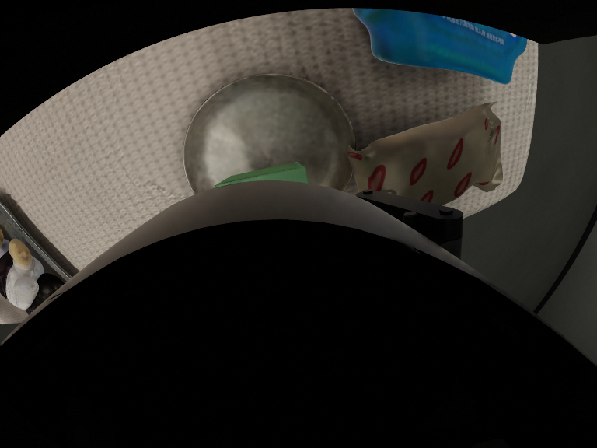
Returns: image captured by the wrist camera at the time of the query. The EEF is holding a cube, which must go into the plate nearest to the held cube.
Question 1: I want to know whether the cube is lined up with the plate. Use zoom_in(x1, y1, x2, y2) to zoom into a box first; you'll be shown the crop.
zoom_in(40, 0, 370, 330)
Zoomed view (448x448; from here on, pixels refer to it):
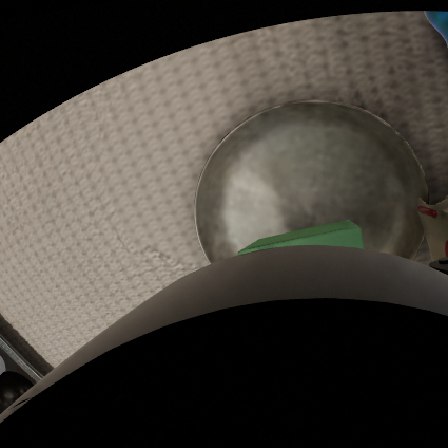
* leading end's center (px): (312, 273)
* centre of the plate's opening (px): (313, 222)
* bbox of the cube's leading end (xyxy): [257, 219, 365, 324]
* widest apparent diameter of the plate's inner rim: 230 px
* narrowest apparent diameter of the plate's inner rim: 210 px
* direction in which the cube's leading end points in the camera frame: [-0.10, -0.30, 0.95]
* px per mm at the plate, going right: 1.7
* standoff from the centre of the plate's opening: 25.3 mm
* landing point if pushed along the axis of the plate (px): (310, 251)
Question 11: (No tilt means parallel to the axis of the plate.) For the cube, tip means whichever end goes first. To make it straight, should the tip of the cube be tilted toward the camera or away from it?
The tip should be tilted 20° toward the camera.
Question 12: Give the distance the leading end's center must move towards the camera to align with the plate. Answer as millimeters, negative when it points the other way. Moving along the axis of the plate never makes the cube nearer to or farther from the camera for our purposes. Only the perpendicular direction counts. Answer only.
18.8
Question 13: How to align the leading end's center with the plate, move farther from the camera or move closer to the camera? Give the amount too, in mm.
closer, 18.8 mm
